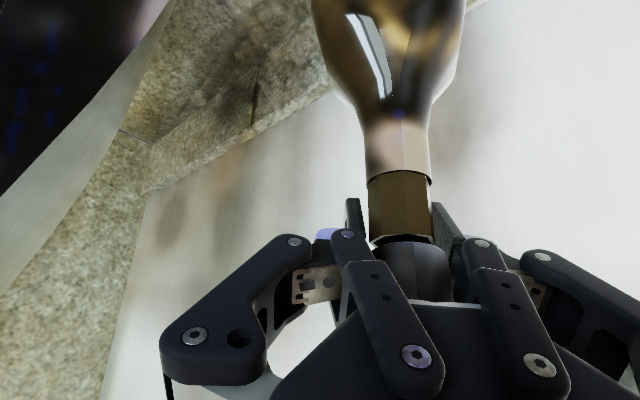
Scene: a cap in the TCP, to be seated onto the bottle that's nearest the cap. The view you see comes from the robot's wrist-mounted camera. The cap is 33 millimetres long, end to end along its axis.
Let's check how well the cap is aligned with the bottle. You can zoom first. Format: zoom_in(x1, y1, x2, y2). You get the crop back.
zoom_in(340, 200, 490, 350)
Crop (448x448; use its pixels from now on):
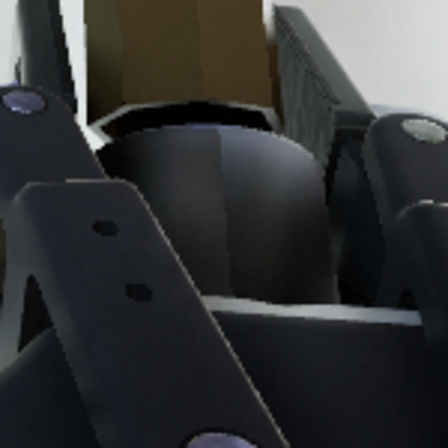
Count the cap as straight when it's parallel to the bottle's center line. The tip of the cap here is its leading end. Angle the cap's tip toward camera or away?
toward
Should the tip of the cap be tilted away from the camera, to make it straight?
No
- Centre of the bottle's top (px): (185,129)
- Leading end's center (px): (195,171)
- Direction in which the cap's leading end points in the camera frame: [0.07, -0.85, 0.53]
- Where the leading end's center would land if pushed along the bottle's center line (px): (192,129)
